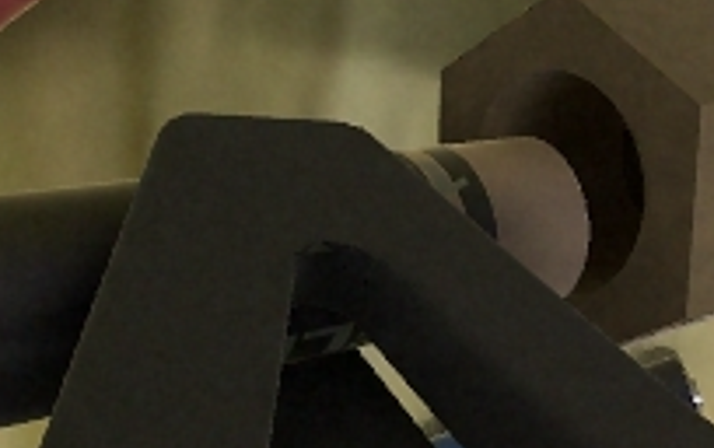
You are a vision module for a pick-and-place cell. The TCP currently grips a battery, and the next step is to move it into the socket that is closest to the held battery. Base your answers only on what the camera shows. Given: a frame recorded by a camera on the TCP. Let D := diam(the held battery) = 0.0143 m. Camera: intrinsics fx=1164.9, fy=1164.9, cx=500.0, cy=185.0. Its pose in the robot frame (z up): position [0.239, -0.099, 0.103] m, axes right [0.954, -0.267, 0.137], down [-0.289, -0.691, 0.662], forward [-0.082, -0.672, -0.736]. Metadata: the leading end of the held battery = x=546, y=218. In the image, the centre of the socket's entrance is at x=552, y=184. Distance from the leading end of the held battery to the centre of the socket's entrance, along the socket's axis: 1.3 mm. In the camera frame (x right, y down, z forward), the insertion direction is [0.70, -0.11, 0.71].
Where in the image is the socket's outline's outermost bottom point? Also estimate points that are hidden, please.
x=573, y=297

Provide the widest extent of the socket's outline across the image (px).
229 px

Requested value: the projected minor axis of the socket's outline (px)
169 px

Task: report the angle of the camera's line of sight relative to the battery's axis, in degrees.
50.5°

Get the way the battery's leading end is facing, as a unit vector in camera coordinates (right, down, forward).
[0.79, -0.11, 0.61]

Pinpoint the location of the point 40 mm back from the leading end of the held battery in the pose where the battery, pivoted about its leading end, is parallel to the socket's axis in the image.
x=111, y=302

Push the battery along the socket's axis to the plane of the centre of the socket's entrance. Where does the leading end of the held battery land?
x=556, y=216

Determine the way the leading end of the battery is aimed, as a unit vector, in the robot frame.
[0.73, -0.54, -0.41]

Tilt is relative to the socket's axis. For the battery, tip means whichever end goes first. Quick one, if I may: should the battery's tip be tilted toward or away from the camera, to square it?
Away

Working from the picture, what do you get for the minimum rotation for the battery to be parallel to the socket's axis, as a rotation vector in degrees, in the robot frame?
[2, 6, -5]

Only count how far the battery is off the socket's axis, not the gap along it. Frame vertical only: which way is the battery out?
Toward the bottom
